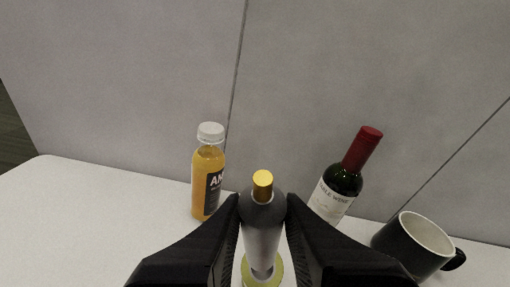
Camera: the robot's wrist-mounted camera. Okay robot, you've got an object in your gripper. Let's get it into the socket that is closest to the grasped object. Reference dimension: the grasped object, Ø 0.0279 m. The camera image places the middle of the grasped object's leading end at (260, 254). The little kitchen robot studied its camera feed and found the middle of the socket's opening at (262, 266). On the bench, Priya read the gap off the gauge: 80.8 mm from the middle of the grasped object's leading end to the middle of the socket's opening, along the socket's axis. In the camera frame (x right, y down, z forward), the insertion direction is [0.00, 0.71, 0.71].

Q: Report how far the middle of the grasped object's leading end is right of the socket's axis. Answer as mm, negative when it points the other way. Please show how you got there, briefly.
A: Leading end at (260, 254), socket at (262, 266)
Gap along the axis ≈ 80.8 mm
Pushed straight in, it lands at (259, 272)
Its miss has a component of 2.8 px left
Scale that way ≈ 0.79 px/mm
Offset = 2.8 / 0.79 = 3.5 mm
=> -3.5
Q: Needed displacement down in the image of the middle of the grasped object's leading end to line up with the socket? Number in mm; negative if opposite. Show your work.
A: Leading end at (260, 254), socket at (262, 266)
Gap along the axis ≈ 80.8 mm
Pushed straight in, it lands at (259, 272)
Its miss has a component of 6.2 px down in the image
Scale that way ≈ 0.94 px/mm
Offset = 6.2 / 0.94 = 6.6 mm
=> -6.6
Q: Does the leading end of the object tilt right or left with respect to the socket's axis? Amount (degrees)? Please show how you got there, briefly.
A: Leading end at (260, 254)
50 mm back along its center line: (261, 234)
If it were straight, that would be at (262, 235)
The difference has a component of 0.8 px left
At about 1.33 px/mm, that's 0.8 / 1.33 = 0.6 mm
Its rear end leans asin(0.6 / 50) = 1° that way, so its leading end points right
=> 1° right
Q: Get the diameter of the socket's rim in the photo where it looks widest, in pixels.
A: 27
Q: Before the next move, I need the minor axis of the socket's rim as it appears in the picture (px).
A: 22
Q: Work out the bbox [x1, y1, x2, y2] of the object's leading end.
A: [246, 238, 275, 271]
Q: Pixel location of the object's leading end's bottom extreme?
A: (261, 272)
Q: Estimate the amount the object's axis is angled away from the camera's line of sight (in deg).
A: 14
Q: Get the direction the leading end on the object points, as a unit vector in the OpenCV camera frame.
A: [0.01, 0.71, 0.70]
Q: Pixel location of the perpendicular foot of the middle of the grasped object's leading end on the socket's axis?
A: (264, 246)
